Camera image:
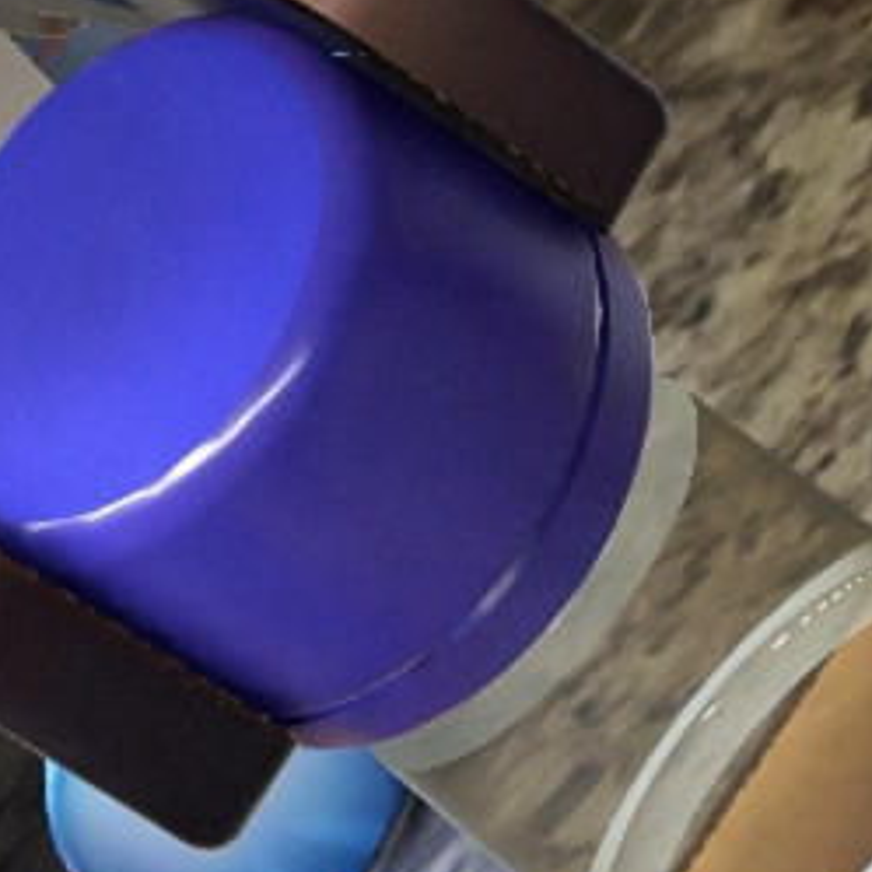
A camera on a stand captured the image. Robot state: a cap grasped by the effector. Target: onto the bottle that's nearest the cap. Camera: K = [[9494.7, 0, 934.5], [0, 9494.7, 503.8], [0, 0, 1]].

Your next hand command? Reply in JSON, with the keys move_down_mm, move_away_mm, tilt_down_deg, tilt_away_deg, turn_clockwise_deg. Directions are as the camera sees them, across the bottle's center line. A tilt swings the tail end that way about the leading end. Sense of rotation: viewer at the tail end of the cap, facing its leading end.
{"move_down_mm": 0.5, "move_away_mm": -0.1, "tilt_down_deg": -5, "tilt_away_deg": 19, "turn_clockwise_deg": 0}
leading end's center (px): [419, 468]
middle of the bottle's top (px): [529, 571]
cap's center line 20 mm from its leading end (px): [140, 291]
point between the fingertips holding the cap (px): [306, 389]
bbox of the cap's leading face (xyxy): [182, 185, 663, 758]
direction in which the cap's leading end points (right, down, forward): [0.60, 0.40, 0.69]
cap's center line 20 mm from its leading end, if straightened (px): [106, 217]
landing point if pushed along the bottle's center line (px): [536, 562]
